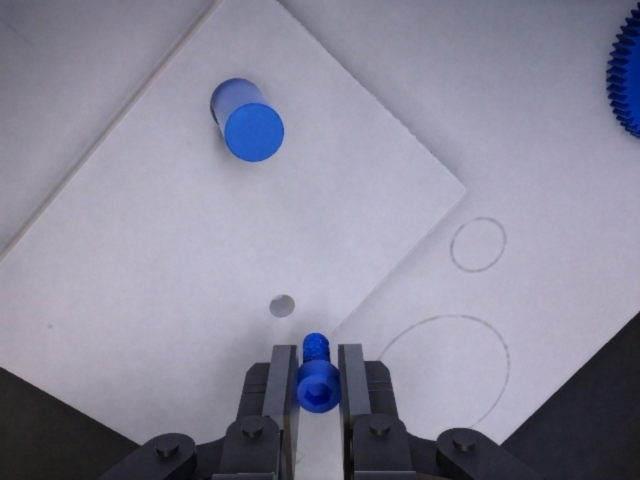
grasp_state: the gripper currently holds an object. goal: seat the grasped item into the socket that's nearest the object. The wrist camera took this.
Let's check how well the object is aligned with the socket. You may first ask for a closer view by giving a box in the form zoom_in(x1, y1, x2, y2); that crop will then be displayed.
zoom_in(240, 250, 400, 410)
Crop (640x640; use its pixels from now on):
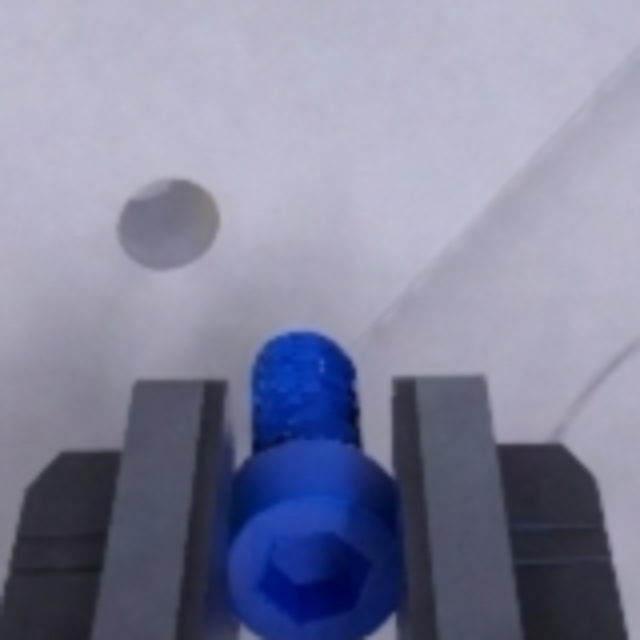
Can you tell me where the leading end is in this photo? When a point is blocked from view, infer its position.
[303, 376]
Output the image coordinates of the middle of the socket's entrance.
[169, 225]
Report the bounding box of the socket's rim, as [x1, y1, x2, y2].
[119, 180, 218, 270]
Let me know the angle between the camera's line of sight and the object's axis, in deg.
29.0°
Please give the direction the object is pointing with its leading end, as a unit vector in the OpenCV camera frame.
[-0.04, -0.35, 0.94]
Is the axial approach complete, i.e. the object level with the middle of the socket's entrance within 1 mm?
No
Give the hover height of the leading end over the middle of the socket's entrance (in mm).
32 mm
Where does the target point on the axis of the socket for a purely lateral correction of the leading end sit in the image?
[238, 413]
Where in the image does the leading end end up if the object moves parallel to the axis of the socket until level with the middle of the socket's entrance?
[226, 192]
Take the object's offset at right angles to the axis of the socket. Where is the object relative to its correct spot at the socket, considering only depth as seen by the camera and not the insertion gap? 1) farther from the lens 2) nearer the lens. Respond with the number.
2
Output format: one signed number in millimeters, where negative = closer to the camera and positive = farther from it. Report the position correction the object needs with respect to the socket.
1
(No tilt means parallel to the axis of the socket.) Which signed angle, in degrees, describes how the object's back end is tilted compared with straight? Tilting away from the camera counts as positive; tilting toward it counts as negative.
-5.6°
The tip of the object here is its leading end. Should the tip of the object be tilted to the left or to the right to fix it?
The tip should be tilted to the left.
